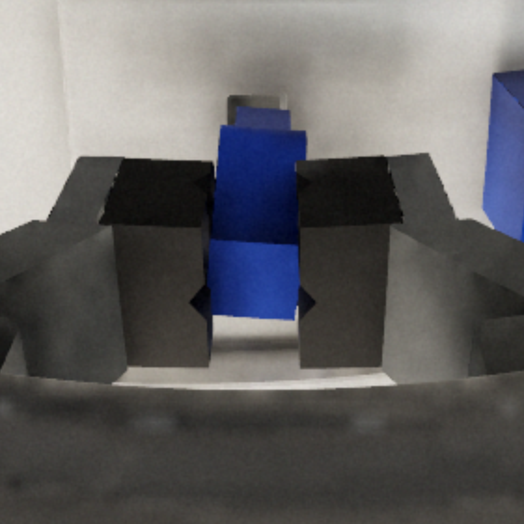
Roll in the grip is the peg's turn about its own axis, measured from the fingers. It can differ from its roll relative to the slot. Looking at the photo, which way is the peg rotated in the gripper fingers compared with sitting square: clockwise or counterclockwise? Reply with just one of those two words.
clockwise

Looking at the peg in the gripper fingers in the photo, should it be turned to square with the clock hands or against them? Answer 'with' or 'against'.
against

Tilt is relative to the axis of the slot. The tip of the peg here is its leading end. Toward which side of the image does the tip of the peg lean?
Right

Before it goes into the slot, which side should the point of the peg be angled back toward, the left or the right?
It should be angled back toward the left.

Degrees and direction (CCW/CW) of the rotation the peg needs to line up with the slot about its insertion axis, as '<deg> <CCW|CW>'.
5 CCW

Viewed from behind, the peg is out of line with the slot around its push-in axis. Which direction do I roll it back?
Counterclockwise
